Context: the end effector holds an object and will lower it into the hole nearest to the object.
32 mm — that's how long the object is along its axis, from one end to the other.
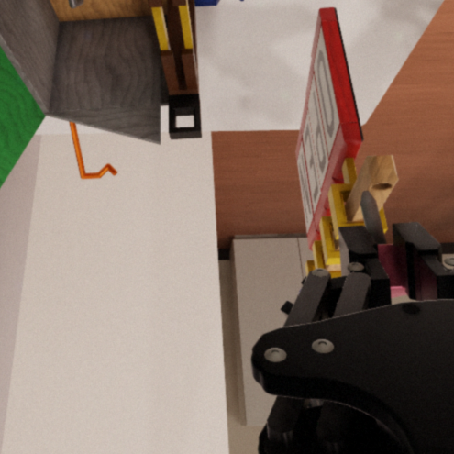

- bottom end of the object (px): [365, 191]
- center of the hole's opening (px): [381, 186]
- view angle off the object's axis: 70°
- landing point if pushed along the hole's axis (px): [364, 184]

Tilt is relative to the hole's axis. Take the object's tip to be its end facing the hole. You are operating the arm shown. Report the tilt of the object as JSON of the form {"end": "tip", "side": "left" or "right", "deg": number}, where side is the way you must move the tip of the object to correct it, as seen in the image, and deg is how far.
{"end": "tip", "side": "right", "deg": 2}

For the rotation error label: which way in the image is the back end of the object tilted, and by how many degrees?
Right, 2°

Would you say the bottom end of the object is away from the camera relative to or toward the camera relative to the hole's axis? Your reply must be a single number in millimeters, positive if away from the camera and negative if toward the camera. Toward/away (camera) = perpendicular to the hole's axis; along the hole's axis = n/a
-5
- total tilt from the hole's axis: 3°
